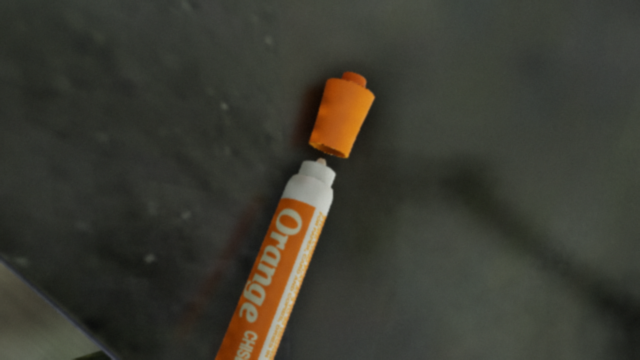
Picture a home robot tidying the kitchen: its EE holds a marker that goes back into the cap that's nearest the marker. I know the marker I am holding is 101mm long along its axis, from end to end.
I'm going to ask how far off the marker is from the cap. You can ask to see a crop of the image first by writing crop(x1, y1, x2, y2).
crop(240, 140, 390, 290)
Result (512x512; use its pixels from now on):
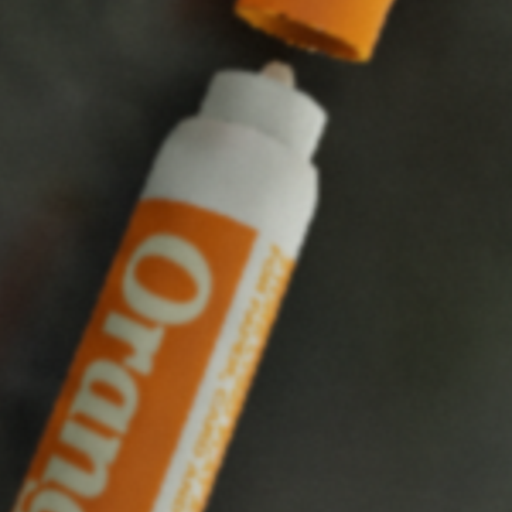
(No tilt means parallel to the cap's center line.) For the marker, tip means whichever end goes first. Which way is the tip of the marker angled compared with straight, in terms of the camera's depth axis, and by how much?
Away from the camera, 12°
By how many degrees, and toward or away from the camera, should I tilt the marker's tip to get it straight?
12 degrees, toward the camera.
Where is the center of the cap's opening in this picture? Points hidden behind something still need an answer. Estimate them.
(301, 33)
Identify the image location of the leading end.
(282, 64)
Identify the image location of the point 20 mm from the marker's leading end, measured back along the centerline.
(215, 238)
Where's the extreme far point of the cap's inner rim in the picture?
(297, 43)
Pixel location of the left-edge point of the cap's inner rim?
(240, 11)
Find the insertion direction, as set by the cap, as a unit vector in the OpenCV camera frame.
[0.34, -0.93, 0.11]
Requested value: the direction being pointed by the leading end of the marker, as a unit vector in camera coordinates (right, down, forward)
[0.34, -0.89, 0.31]
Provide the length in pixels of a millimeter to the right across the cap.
9.6
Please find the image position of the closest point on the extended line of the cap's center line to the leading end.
(288, 67)
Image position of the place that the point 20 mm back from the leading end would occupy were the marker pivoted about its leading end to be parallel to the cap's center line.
(215, 244)
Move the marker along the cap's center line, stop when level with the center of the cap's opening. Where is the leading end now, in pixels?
(295, 30)
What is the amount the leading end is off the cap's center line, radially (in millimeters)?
0.9 mm
